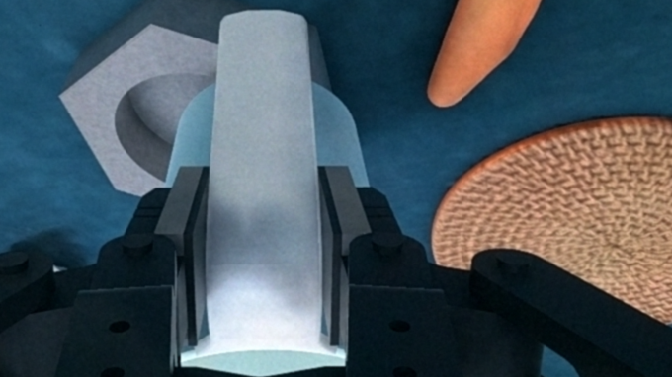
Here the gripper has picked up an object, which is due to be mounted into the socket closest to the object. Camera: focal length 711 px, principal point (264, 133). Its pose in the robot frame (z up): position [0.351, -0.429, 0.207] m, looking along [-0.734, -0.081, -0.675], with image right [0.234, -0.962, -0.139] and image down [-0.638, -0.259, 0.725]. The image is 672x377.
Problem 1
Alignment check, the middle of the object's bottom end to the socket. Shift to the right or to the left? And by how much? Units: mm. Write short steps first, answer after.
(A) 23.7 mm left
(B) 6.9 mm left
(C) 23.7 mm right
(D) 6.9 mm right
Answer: Leading end at (266, 135), socket at (200, 139)
Gap along the axis ≈ 6.2 mm
Pushed straight in, it lands at (268, 123)
Its miss has a component of 62.7 px to the right
Scale that way ≈ 2.65 px/mm
Offset = 62.7 / 2.65 = 23.7 mm
Answer: A
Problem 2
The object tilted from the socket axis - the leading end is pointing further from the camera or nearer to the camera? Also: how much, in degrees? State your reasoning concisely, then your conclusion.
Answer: Leading end at (266, 135)
50 mm back along its center line: (266, 249)
If it were straight, that would be at (244, 250)
The difference has a component of 4.7 px nearer to the camera
At about 1.77 px/mm, that's 4.7 / 1.77 = 2.7 mm
Its back end leans asin(2.7 / 50) = 3° that way, so its leading end points further from the camera
Answer: Further, 3 deg
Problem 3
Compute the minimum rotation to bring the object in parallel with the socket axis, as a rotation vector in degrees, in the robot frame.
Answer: [-7, -3, 0]
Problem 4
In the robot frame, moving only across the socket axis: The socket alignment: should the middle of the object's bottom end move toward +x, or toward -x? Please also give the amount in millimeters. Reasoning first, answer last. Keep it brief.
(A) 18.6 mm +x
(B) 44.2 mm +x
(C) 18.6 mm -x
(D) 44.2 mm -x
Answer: Move to the right ≈ -23.7 mm, along [0.05, -1.00, 0.00]
Move further from the camera ≈ 17.4 mm, along [-1.00, -0.05, 0.00]
x: -23.7 × 0.05 + 17.4 × -1.0 = -18.6 mm
Answer: C
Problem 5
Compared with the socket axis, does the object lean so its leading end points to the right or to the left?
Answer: Left
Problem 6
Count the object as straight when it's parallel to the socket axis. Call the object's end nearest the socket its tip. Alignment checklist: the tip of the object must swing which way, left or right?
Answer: right
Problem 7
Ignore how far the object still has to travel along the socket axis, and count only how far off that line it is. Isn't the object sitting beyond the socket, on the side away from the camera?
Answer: No
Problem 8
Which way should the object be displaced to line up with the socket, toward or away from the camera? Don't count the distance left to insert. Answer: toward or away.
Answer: away
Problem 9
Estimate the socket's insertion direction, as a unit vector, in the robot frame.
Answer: [0.00, 0.00, -1.00]
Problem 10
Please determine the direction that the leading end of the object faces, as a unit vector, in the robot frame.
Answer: [-0.06, 0.13, -0.99]
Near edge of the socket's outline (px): (212, 76)
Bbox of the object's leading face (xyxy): [179, 69, 354, 191]
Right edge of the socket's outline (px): (286, 159)
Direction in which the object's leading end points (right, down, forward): [0.00, -0.71, 0.70]
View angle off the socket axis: 49 deg
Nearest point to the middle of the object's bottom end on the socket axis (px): (197, 151)
